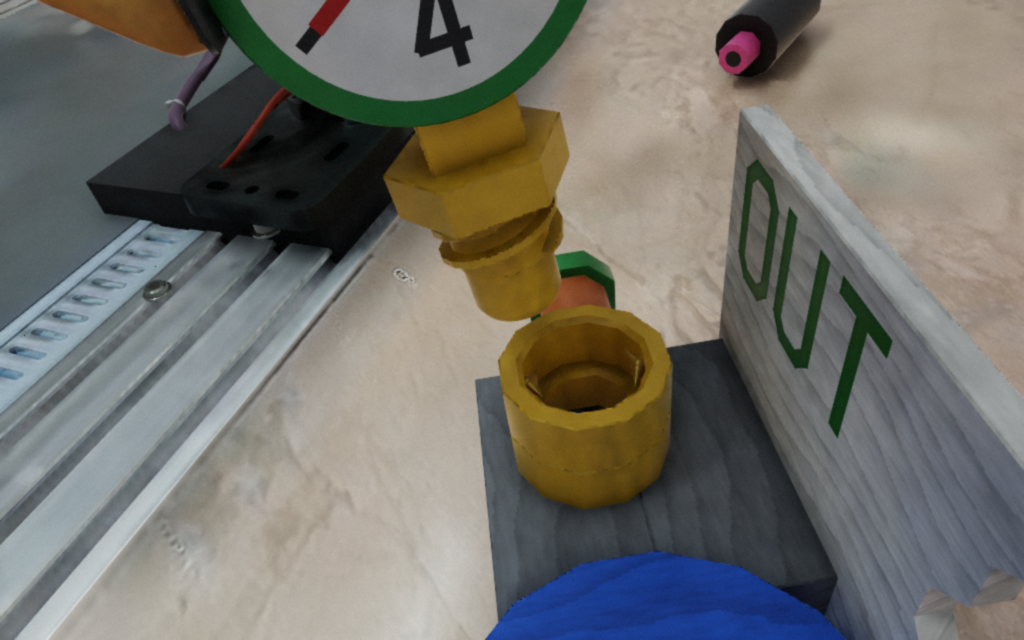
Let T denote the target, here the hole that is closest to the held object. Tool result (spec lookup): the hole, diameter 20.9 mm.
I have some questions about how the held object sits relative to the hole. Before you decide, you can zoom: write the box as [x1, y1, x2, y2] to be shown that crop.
[320, 20, 800, 500]
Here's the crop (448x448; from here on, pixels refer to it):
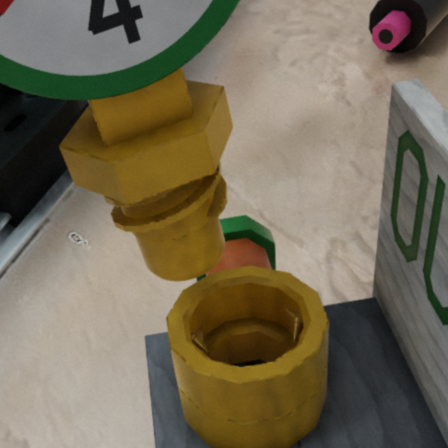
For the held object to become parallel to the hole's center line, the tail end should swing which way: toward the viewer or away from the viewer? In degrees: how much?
toward, 3°
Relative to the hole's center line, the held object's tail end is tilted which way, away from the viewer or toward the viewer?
away
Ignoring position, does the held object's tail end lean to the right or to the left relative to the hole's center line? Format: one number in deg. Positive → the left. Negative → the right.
7
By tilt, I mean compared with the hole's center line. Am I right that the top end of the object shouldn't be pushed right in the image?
No
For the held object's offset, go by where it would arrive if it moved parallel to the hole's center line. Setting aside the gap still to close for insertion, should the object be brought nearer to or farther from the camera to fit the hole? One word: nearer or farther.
nearer
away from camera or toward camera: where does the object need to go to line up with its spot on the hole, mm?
toward camera, 7 mm
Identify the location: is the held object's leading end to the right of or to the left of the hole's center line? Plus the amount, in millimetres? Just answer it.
left, 9 mm
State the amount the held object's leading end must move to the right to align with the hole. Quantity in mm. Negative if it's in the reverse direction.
9
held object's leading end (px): (187, 258)
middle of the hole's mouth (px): (245, 318)
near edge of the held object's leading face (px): (188, 283)
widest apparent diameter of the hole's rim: 120 px
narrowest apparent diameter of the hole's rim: 85 px
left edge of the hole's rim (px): (185, 325)
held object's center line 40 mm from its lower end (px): (119, 46)
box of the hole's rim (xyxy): [186, 278, 306, 364]
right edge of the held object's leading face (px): (225, 249)
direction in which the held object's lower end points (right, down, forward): [0.25, 0.75, 0.61]
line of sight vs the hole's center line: 44°
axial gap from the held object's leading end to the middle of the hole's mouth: 10 mm
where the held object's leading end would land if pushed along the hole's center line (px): (193, 298)
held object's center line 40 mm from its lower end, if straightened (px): (154, 45)
